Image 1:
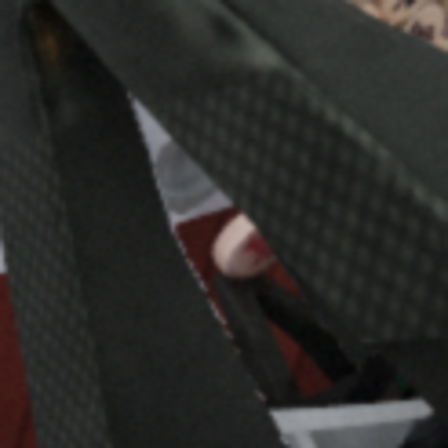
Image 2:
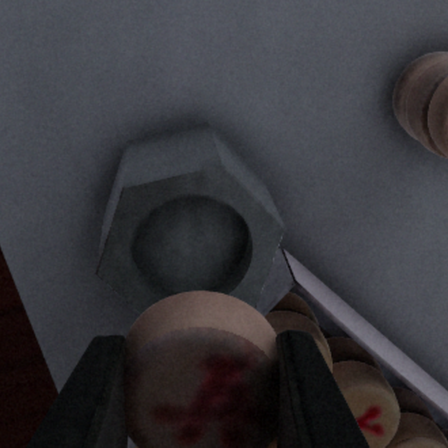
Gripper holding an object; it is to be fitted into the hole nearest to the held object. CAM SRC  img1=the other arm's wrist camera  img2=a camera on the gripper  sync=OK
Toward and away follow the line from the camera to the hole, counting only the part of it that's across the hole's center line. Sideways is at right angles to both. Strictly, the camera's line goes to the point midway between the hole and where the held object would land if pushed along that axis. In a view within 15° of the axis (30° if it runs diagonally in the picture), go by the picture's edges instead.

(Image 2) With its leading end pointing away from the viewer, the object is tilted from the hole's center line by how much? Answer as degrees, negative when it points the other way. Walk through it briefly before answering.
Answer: Leading end at (202, 357)
10 mm back along its center line: (201, 405)
If it were straight, that would be at (208, 405)
The difference has a component of 1.0 px toward the viewer
At about 5.78 px/mm, that's 1.0 / 5.78 = 0.2 mm
Its back end leans asin(0.2 / 10) = 1° that way, so its leading end points away from the viewer
=> +1
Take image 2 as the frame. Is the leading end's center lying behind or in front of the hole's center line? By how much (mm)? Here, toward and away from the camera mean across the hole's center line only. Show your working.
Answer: Image 2: leading end at (202, 357), hole at (191, 252)
Image 1: leading end at (246, 232), hole at (198, 163)
Let g be the gap along the axis, d the offset away from image 2's camera, and s the offset to the right in image 2
s ≈ -0.8 mm
In image 2 it looks 16.4 mm out along the axis: 0.51 g + 0.86 d = 16.4
In image 1 it looks 29.8 mm out along the axis: 0.76 g + 0.51 d - 0.41 s = 29.8
Solving: g = 43.2 mm, d = -6.5 mm
=> in front, 6.5 mm
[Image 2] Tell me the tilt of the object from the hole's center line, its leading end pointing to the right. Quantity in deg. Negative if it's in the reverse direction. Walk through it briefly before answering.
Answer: Leading end at (202, 357)
10 mm back along its center line: (201, 405)
If it were straight, that would be at (208, 405)
The difference has a component of 7.4 px to the left
At about 6.83 px/mm, that's 7.4 / 6.83 = 1.1 mm
Its back end leans asin(1.1 / 10) = 6° that way, so its leading end points to the right
=> +6
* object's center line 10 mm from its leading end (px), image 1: (260, 251)
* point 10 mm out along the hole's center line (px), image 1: (212, 178)
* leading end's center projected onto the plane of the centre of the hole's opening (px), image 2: (184, 228)
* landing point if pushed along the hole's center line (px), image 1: (183, 168)
